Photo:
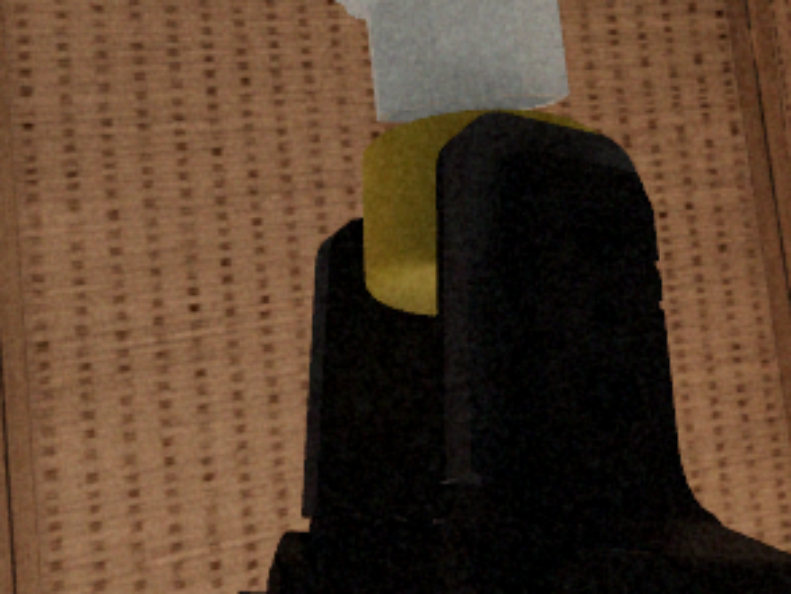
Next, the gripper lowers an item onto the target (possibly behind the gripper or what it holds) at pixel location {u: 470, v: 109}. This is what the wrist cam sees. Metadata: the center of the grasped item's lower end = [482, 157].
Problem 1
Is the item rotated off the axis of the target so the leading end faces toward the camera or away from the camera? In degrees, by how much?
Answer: Away, 18°
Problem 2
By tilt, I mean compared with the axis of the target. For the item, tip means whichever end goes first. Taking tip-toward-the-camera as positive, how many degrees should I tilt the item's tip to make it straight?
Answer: 18 degrees
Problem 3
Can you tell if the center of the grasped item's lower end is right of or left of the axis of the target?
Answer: Right
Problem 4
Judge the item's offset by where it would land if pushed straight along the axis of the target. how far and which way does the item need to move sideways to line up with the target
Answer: 0.7 mm left
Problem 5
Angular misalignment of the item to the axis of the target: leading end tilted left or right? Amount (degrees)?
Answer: Right, 3°
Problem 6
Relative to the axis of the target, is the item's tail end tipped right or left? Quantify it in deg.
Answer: Left, 3°
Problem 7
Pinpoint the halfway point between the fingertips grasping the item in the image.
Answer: [460, 243]
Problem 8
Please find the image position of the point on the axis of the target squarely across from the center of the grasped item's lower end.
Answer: [476, 157]
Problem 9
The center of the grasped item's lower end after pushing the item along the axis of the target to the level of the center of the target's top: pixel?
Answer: [476, 108]
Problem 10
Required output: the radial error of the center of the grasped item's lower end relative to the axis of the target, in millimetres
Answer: 0.7 mm
